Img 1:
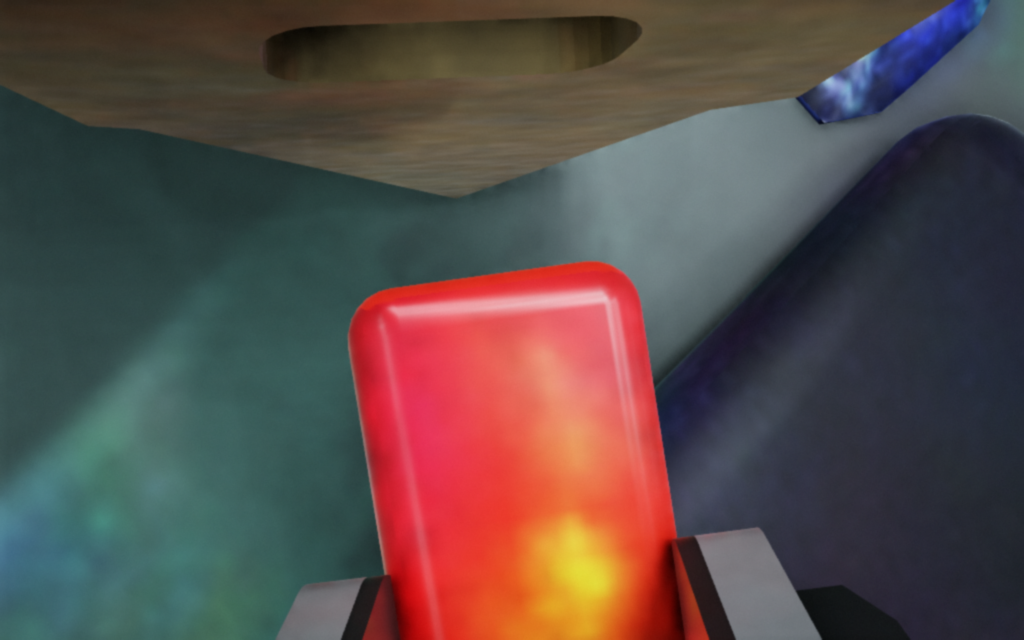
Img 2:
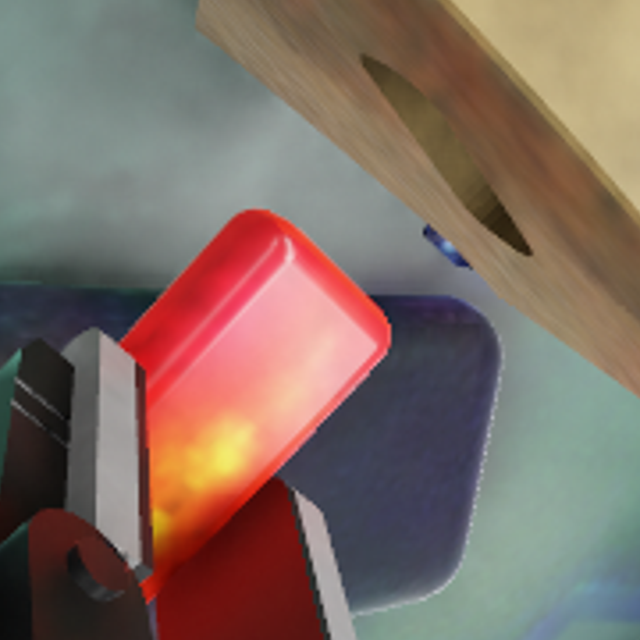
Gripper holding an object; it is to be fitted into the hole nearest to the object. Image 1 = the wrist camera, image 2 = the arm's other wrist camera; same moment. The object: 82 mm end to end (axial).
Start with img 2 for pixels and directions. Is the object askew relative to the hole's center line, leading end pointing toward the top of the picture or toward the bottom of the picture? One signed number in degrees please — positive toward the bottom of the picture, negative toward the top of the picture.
-5
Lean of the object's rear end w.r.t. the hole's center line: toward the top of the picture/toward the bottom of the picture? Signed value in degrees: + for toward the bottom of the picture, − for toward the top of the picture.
5
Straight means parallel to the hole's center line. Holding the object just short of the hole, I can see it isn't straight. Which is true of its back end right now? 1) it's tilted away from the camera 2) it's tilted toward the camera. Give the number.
1
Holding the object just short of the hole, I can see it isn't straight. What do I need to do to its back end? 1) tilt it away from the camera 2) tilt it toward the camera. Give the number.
2
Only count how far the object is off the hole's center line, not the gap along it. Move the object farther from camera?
No
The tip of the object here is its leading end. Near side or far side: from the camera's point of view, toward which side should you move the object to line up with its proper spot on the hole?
Near side
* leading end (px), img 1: (483, 274)
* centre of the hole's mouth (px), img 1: (447, 52)
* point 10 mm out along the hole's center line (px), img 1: (454, 178)
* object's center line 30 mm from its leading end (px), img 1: (539, 625)
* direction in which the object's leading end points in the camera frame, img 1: [-0.16, -0.99, -0.02]
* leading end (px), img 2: (334, 263)
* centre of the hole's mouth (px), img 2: (448, 158)
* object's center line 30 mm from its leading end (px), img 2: (161, 451)
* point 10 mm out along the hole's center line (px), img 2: (385, 216)
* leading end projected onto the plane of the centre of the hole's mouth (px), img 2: (443, 162)
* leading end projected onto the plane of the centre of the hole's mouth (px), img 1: (472, 62)
